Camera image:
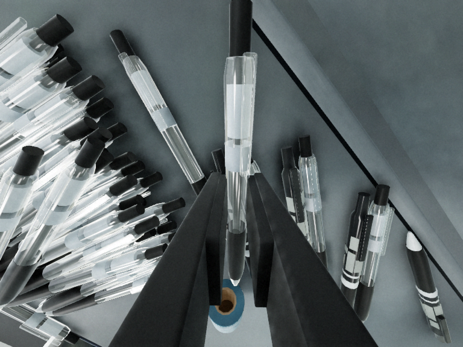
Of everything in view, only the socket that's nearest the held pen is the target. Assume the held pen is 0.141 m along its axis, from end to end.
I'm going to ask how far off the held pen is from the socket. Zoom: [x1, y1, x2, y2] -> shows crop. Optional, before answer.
[160, 240, 260, 340]
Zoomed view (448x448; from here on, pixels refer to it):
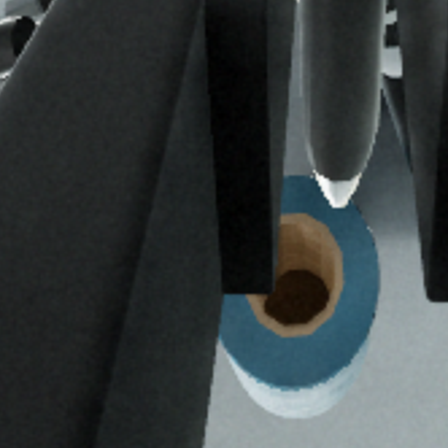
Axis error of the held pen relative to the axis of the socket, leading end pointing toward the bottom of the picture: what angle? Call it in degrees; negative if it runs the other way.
11.3
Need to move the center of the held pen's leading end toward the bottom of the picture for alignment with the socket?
yes
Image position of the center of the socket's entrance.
[293, 271]
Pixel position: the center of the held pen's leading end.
[337, 200]
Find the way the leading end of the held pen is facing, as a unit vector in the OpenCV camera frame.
[0.00, 0.87, 0.49]
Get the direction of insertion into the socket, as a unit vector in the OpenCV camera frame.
[0.00, 0.76, 0.65]
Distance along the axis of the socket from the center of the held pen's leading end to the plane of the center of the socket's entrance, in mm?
Hard to tell from nearly end-on: about 0 to 14 mm. A look from the side would help.
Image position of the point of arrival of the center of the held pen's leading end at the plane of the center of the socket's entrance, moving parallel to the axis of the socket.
[337, 204]
